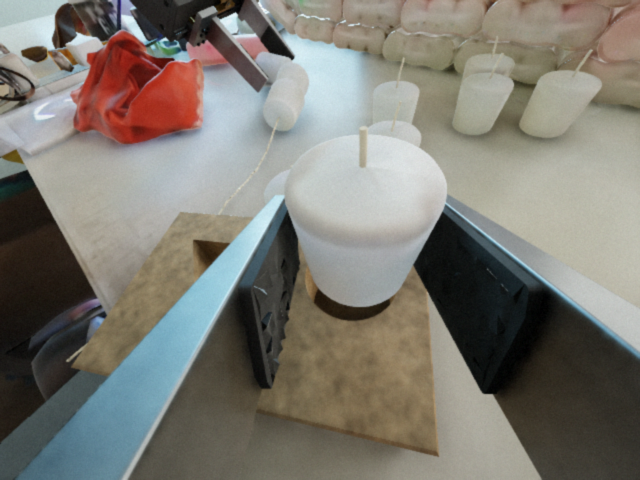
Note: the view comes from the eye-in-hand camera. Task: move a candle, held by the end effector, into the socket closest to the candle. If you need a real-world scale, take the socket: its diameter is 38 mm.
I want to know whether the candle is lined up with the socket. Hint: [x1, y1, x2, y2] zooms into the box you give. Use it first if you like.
[210, 100, 520, 410]
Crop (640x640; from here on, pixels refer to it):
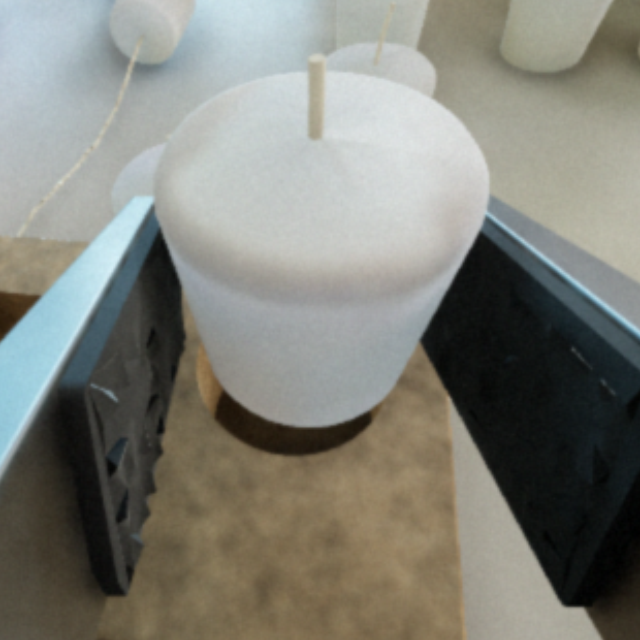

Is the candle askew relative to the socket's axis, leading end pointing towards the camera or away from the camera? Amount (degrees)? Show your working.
If it were straight, the candle would be seen about 31° from end-on
It's seen about 32° from end-on
Its rear end leans 32 - 31 = 1° away from the camera, so its leading end points towards the camera
Answer: towards, 1 degree

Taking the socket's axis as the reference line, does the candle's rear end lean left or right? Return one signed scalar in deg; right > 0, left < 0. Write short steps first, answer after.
Leading end at (303, 339)
50 mm back along its center line: (320, 63)
If it were straight, that would be at (309, 68)
The difference has a component of 10.7 px right
At about 10.53 px/mm, that's 10.7 / 10.53 = 1.0 mm
Its rear end leans asin(1.0 / 50) = 1° that way, so its leading end points left
Answer: 1

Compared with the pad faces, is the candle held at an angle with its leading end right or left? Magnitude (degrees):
right, 2 degrees

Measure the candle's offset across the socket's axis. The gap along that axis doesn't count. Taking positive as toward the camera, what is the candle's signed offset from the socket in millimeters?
+3.0 mm

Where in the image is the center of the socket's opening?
(291, 360)

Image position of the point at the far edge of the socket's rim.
(292, 284)

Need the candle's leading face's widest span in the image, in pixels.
195 px

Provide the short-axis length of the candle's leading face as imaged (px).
164 px

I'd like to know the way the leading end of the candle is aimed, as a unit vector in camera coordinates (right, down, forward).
[0.08, 0.61, 0.79]

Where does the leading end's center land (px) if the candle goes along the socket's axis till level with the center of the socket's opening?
(302, 374)
